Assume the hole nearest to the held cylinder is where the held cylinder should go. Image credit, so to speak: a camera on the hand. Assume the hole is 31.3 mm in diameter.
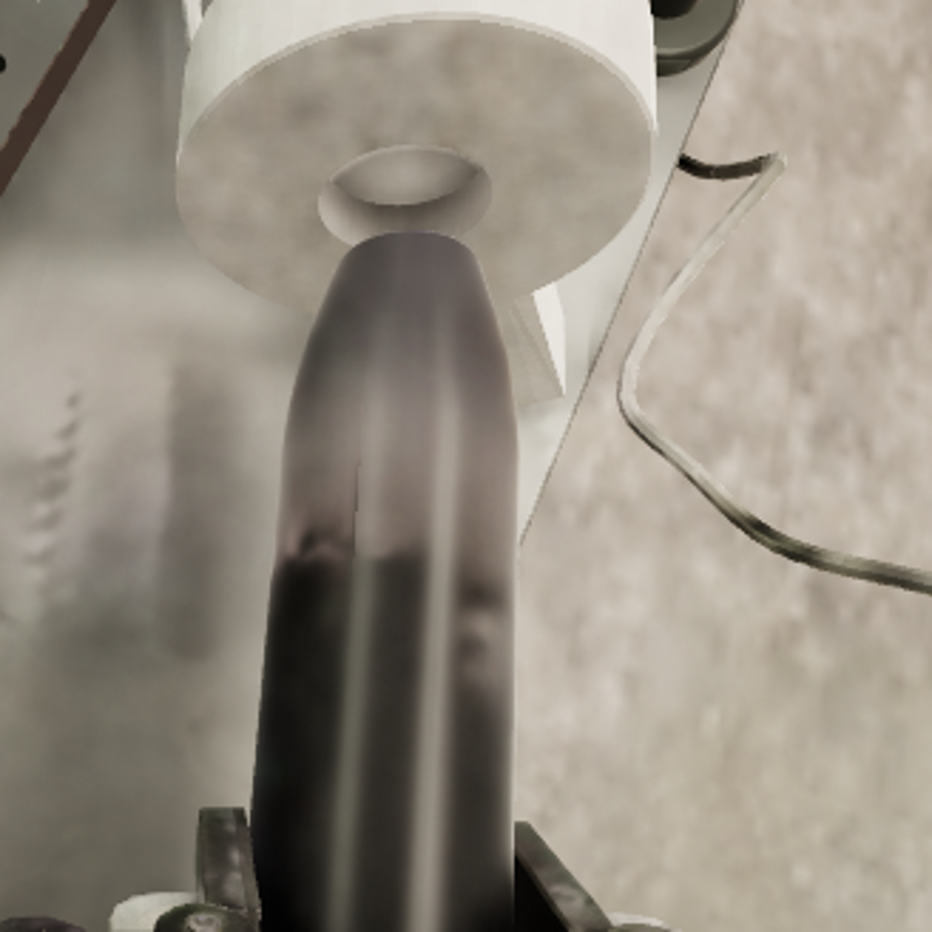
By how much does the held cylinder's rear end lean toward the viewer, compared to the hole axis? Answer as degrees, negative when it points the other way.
2
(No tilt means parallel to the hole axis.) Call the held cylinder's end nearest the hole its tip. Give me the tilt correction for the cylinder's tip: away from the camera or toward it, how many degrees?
Toward the camera, 2°
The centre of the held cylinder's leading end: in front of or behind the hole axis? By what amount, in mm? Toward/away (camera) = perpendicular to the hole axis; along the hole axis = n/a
5.0 mm in front
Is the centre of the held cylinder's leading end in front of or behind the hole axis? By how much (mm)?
5.0 mm in front
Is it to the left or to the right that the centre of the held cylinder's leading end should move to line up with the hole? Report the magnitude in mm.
0.8 mm left
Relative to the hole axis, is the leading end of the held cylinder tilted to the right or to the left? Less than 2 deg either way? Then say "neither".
neither
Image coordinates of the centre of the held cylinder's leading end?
[406, 268]
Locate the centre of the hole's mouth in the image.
[403, 203]
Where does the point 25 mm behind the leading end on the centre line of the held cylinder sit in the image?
[399, 395]
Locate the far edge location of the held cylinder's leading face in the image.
[405, 309]
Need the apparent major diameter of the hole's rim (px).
174
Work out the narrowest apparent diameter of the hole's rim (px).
107
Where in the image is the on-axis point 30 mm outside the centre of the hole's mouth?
[399, 349]
